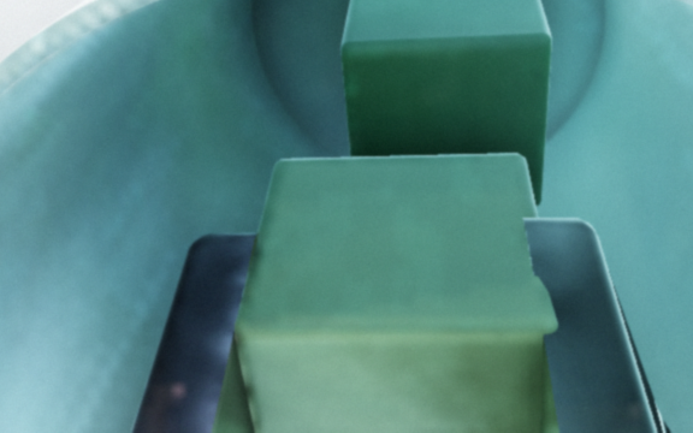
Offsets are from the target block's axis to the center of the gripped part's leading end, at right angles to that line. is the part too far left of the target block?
yes
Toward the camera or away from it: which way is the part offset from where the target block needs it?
Away
